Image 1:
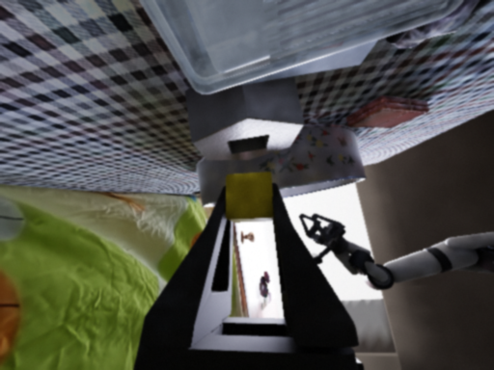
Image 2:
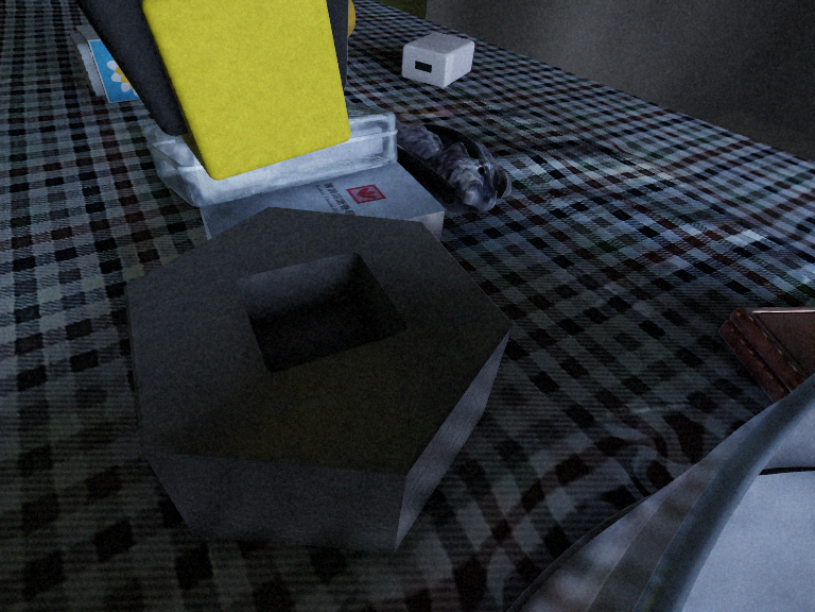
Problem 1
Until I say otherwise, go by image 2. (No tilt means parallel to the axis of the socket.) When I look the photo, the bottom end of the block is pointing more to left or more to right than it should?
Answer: right
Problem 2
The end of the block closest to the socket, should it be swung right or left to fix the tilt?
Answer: It should be swung left.
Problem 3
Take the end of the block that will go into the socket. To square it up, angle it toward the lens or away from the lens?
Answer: Away from the lens
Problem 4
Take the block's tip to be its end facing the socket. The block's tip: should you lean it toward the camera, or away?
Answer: away
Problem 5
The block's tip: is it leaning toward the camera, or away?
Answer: toward
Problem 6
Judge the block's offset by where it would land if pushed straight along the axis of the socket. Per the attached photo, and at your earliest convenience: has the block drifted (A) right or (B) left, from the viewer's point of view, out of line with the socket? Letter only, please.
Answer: B
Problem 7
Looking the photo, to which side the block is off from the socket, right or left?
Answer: Left
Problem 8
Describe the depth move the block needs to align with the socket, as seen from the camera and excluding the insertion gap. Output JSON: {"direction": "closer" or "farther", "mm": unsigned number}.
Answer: {"direction": "closer", "mm": 17.0}
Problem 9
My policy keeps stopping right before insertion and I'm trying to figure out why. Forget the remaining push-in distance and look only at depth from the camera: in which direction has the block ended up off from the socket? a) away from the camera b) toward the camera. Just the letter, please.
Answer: a
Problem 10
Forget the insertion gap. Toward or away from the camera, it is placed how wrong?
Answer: Too far away from the camera
